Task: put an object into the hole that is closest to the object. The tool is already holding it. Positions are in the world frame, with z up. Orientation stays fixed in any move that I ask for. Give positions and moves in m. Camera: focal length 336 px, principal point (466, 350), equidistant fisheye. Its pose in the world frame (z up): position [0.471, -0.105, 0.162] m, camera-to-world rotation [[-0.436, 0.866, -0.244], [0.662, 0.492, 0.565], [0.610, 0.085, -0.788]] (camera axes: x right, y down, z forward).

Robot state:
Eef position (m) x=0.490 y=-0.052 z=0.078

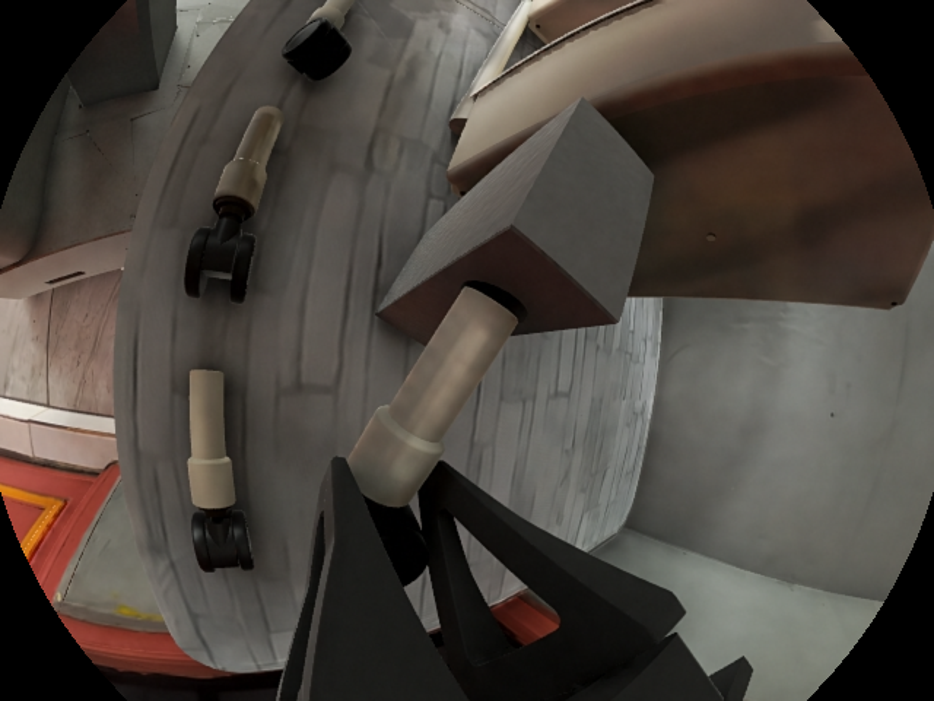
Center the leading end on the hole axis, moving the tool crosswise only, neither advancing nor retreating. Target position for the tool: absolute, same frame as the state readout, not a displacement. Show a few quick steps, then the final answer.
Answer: Now at x=0.490 y=-0.052 z=0.078
Move by x=0.000 y=0.005 z=-0.006
x: 0.490 + 0.000 = 0.490
y: -0.052 + 0.005 = -0.047
z: 0.078 - 0.006 = 0.072
So: x=0.490 y=-0.047 z=0.072
